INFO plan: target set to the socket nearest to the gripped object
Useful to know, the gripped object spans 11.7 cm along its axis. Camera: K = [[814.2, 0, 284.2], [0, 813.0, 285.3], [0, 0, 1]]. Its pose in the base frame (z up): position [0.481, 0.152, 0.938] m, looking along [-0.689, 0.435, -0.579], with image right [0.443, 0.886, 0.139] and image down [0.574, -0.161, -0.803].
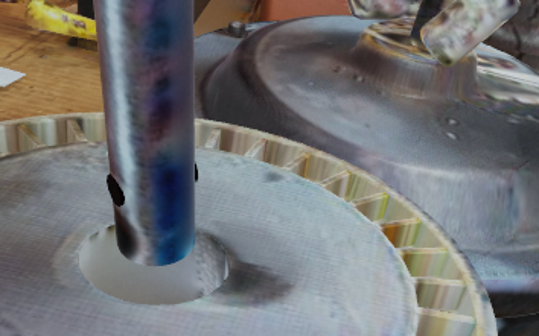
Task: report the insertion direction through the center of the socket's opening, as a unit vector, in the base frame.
[0.00, 0.00, -1.00]
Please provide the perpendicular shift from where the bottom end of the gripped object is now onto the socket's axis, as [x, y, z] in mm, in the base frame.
[-0.3, 0.1, 0.0]
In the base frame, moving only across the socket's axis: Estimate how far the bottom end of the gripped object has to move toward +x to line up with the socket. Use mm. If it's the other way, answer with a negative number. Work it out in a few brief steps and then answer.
Move to the right ≈ 0.0 mm, along [0.36, 0.93, 0.00]
Move further from the camera ≈ 0.3 mm, along [-0.93, 0.36, 0.00]
x: 0.0 × 0.36 + 0.3 × -0.93 = -0.3 mm
So: -0.3
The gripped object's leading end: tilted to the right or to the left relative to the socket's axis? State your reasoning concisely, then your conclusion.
Leading end at (156, 241)
30 mm back along its center line: (148, 95)
If it were straight, that would be at (165, 83)
The difference has a component of 15.7 px to the left
At about 6.5 px/mm, that's 15.7 / 6.5 = 2.4 mm
Its tail end leans asin(2.4 / 30) = 5° that way, so its leading end points to the right
So: Right
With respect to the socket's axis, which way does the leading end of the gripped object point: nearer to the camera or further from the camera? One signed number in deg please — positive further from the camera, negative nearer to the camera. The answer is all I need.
+8
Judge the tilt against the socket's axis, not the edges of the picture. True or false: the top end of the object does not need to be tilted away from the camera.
False
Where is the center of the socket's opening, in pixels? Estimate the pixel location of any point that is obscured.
(155, 259)
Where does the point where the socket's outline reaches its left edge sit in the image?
(78, 254)
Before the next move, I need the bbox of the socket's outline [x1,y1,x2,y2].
[77, 219, 229, 305]
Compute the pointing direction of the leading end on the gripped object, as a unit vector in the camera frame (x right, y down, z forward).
[-0.07, 0.71, 0.70]
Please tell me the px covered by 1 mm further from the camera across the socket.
3.1
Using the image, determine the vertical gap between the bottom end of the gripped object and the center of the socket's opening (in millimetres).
4.3 mm
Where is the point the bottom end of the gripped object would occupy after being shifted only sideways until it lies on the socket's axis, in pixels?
(156, 240)
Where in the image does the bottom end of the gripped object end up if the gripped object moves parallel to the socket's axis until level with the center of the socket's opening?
(155, 260)
